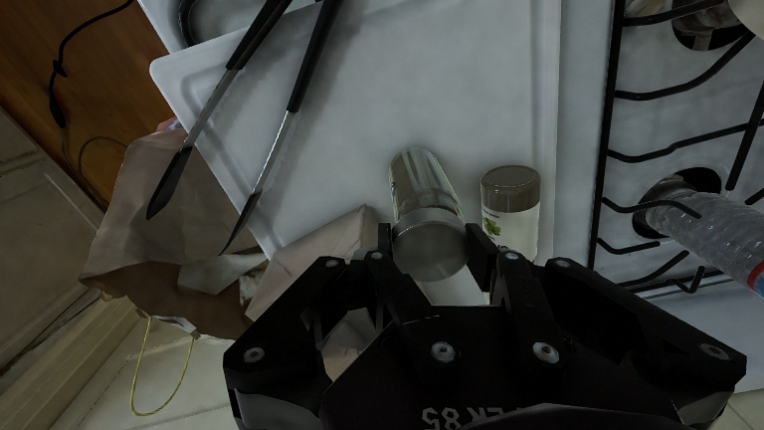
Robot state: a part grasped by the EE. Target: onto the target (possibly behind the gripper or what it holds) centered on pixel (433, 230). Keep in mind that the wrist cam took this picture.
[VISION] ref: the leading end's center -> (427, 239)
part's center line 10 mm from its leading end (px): (429, 251)
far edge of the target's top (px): (440, 254)
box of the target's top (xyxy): [400, 202, 465, 255]
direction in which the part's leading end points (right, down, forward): [-0.02, -0.55, 0.84]
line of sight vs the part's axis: 39.3°
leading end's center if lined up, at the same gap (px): (435, 237)
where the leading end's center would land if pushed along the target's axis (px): (425, 232)
